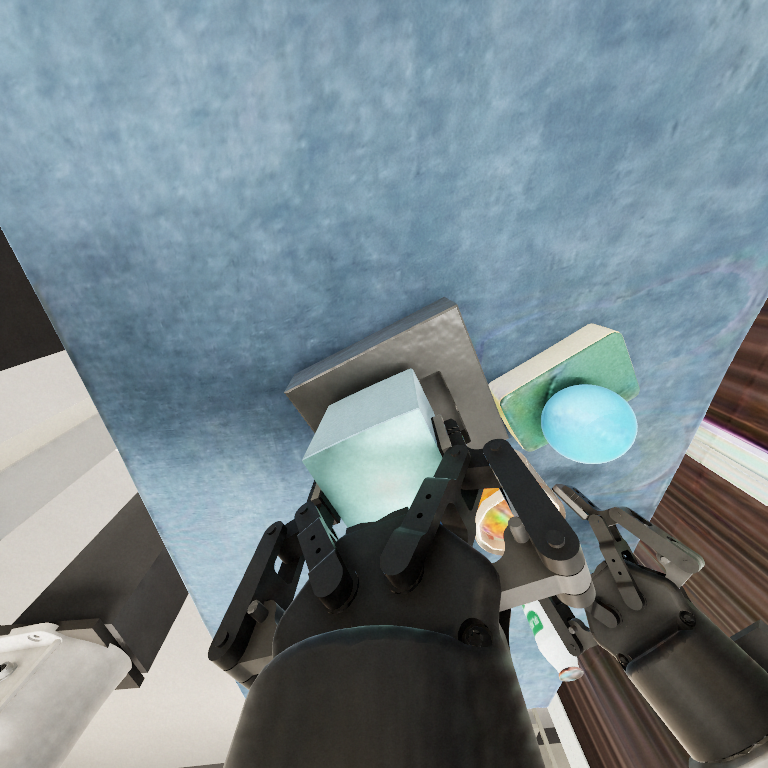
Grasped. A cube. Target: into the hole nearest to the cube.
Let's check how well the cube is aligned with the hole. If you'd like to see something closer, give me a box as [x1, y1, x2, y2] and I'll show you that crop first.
[230, 220, 540, 530]
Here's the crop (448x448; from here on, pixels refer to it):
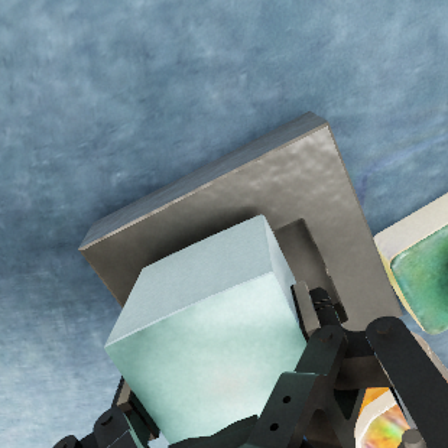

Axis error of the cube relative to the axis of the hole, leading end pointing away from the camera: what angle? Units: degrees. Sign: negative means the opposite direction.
4

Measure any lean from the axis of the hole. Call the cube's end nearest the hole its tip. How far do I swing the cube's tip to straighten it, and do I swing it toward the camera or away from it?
4°, toward the camera

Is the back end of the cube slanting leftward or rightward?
It slants leftward.

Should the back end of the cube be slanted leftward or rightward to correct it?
It should be slanted rightward.

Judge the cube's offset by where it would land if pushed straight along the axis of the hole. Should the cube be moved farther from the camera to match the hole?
Yes

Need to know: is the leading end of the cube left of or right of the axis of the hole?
Left

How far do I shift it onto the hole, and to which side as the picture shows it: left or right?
20 mm to the right
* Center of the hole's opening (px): [268, 298]
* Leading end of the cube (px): [230, 295]
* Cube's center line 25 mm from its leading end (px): [229, 320]
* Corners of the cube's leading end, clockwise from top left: [141, 266], [262, 211], [316, 322], [203, 366]
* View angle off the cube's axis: 30°
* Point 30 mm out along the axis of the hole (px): [277, 330]
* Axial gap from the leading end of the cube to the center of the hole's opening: 1.3 cm
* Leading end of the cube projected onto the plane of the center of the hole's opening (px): [228, 283]
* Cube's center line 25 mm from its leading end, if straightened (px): [234, 322]
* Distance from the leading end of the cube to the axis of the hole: 2.6 cm
